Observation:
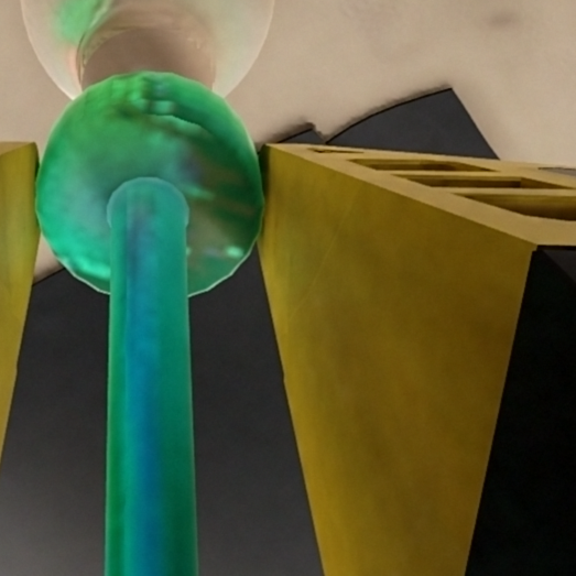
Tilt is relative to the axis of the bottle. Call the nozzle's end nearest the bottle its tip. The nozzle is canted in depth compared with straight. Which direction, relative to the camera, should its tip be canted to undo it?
Toward the camera

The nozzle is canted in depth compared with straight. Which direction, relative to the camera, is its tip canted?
Away from the camera
